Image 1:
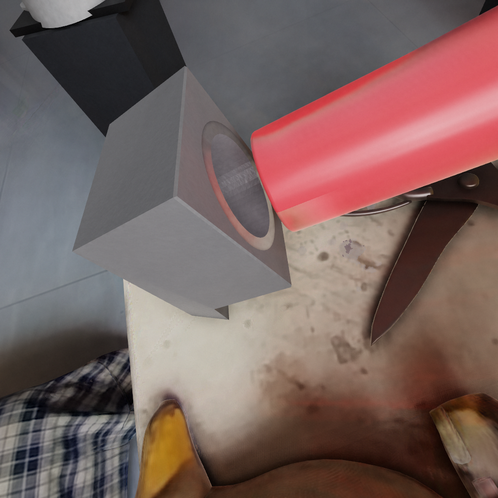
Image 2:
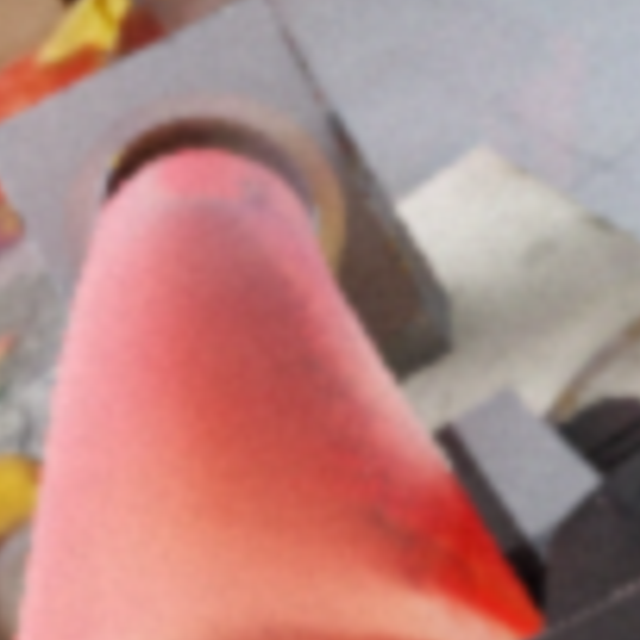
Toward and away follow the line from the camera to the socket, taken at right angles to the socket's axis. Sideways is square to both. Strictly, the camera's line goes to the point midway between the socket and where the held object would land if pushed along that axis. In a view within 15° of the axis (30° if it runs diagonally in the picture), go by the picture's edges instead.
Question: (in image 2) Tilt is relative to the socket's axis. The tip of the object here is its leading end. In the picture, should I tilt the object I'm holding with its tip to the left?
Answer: No

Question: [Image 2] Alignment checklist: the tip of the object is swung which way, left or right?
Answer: left

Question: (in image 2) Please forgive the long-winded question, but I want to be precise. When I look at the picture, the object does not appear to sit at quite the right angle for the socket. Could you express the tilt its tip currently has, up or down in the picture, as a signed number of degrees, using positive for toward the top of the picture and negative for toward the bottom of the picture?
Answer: +2°

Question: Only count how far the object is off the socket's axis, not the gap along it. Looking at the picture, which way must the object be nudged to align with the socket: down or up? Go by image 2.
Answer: Up

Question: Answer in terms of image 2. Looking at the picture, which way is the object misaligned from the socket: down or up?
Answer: Down

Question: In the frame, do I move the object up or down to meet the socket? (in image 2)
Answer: up
